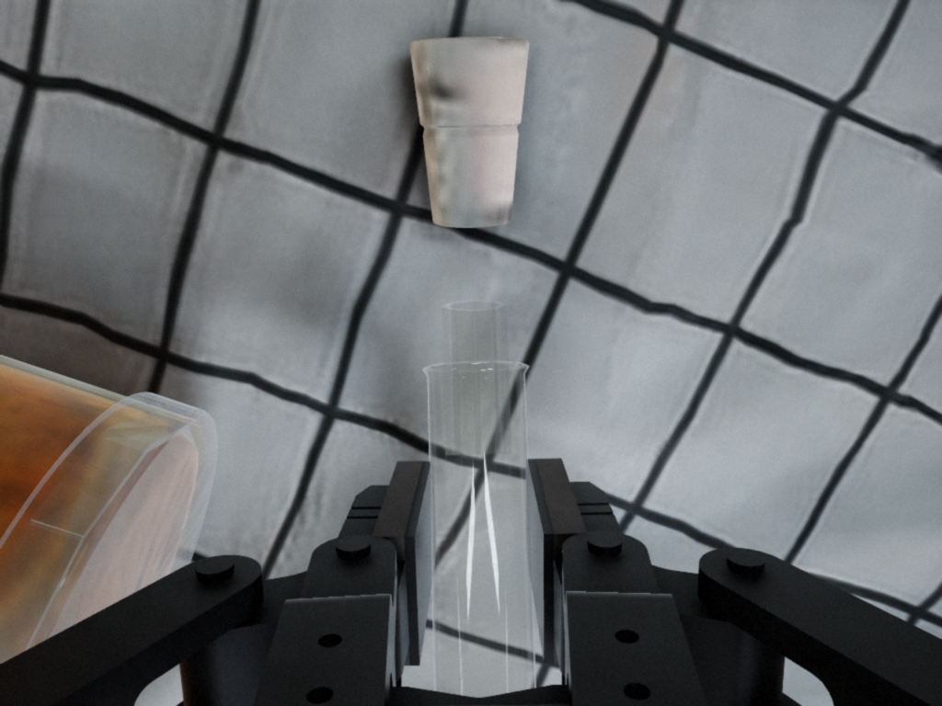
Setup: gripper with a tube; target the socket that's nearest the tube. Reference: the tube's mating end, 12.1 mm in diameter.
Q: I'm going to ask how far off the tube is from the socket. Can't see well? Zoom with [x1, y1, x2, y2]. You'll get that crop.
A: [180, 40, 620, 480]
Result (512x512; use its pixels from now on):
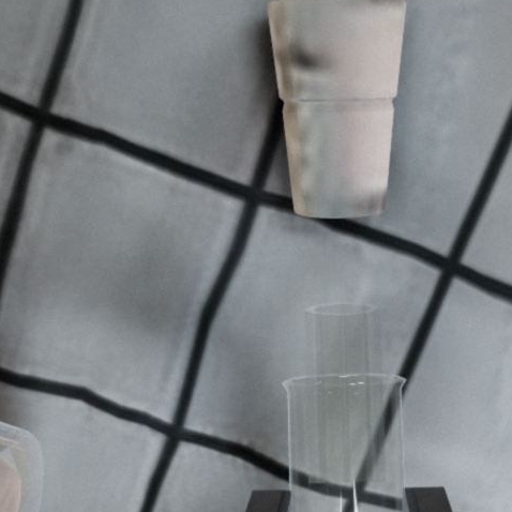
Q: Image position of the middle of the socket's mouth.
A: [339, 212]
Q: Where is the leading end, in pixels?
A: [342, 308]
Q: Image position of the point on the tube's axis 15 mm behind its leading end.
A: [344, 396]
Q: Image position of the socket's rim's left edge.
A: [298, 212]
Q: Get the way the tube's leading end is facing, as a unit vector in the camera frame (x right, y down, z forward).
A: [-0.03, -0.99, 0.11]
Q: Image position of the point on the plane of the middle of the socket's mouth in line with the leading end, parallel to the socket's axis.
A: [340, 210]
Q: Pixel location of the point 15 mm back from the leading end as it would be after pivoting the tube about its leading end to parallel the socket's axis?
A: [343, 391]
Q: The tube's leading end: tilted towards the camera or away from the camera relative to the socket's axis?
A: away
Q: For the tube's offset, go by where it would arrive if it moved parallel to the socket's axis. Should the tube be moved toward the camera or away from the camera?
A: toward the camera
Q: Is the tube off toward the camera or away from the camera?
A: away from the camera
